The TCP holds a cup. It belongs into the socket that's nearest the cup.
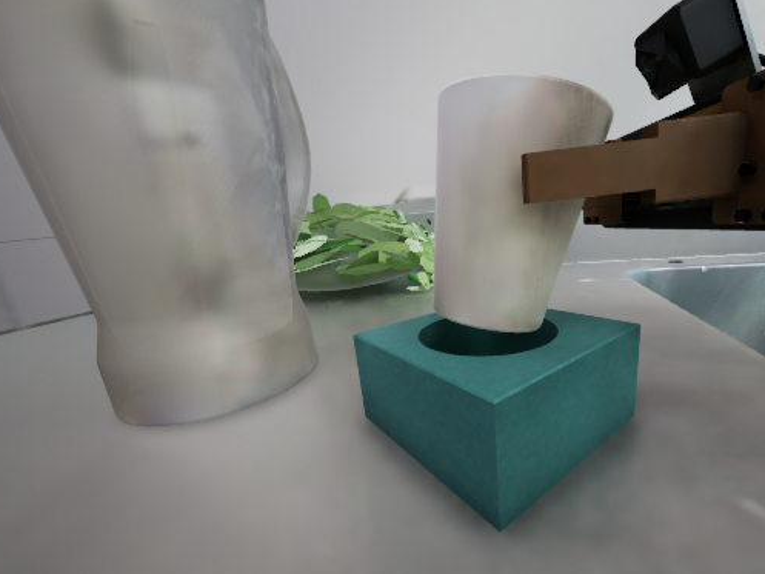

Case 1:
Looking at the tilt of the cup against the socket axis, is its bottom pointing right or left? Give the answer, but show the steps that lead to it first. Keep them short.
Bottom at [485, 316]
50 mm back along its center line: [508, 188]
If it were straight, that would be at [479, 186]
The difference has a component of 29.4 px right
At about 2.72 px/mm, that's 29.4 / 2.72 = 10.8 mm
Its tail end leans asin(10.8 / 50) = 12° that way, so its bottom points left
=> Left

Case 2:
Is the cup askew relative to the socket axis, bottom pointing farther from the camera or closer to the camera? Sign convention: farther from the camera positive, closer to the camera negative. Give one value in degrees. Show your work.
If it were straight, the cup would be seen about 74° from end-on
It's seen about 77° from end-on
Its tail end leans 77 - 74 = 3° farther from the camera, so its bottom points closer to the camera
=> -3

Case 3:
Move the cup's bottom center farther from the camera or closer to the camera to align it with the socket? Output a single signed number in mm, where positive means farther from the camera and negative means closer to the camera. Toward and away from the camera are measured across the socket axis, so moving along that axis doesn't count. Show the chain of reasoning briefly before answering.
Bottom at [485, 316], socket at [486, 330]
Gap along the axis ≈ 5.9 mm
Pushed straight in, it lands at [486, 330]
Its miss has a component of 0.0 px closer to the camera
Scale that way ≈ 0.75 px/mm
Offset = 0.0 / 0.75 = 0.0 mm
=> 0.0
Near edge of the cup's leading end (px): [487, 331]
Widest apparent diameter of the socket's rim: 140 px
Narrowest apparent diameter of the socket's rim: 44 px
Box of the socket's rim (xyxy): [418, 311, 558, 356]
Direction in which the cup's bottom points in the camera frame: [-0.14, 0.96, 0.23]
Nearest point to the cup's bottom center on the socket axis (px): [485, 316]
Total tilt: 13°
